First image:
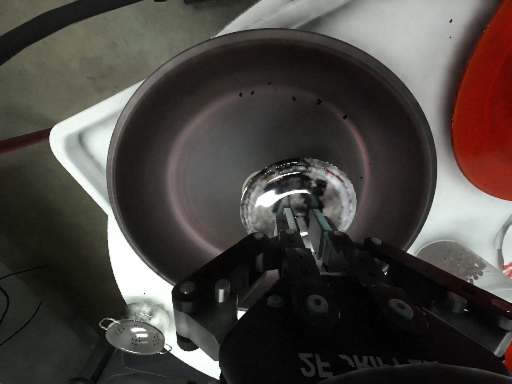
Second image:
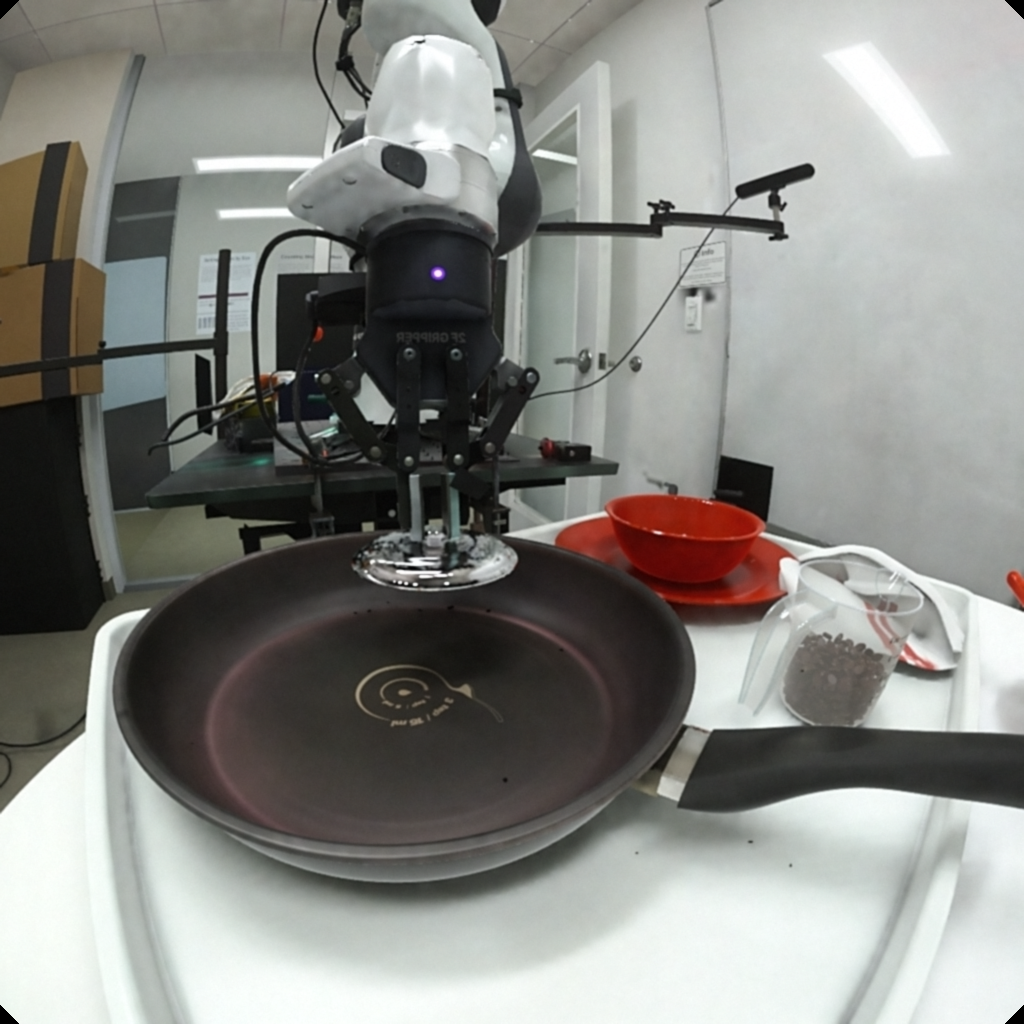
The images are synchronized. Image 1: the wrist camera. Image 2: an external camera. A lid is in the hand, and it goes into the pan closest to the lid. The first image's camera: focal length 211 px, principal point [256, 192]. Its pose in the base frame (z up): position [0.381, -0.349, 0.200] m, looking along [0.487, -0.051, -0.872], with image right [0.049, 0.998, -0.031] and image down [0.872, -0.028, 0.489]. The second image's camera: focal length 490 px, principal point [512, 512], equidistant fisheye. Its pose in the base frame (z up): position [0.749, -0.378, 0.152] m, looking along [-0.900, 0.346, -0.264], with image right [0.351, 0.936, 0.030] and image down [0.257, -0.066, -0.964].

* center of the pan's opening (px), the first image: [266, 221]
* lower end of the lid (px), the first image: [296, 211]
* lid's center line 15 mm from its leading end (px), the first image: [299, 222]
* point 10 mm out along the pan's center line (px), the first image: [267, 227]
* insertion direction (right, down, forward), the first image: [0.03, -0.49, 0.87]
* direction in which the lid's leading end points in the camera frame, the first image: [0.03, -0.47, 0.88]
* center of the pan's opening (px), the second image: [399, 614]
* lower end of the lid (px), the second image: [434, 558]
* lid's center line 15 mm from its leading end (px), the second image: [434, 533]
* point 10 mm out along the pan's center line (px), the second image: [398, 597]
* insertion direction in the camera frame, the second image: [-0.03, 0.96, 0.26]
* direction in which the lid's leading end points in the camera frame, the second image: [-0.02, 0.97, 0.25]
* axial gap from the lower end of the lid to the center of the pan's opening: 21 mm
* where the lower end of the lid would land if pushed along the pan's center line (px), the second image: [435, 590]
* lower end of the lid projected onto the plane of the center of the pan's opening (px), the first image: [293, 199]
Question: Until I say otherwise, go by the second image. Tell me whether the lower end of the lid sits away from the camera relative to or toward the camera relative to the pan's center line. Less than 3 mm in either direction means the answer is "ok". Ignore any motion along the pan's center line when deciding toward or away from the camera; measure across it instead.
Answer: away
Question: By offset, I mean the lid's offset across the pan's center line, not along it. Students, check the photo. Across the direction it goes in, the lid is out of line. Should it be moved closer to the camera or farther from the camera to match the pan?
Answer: Closer
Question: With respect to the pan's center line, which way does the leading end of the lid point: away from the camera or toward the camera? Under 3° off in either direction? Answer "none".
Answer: none
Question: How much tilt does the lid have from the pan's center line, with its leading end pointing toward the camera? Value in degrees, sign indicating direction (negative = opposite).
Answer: +0.9
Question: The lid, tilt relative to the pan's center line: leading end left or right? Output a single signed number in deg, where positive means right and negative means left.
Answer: +0.3
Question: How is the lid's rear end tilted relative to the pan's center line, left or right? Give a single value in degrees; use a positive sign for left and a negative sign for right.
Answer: +0.3
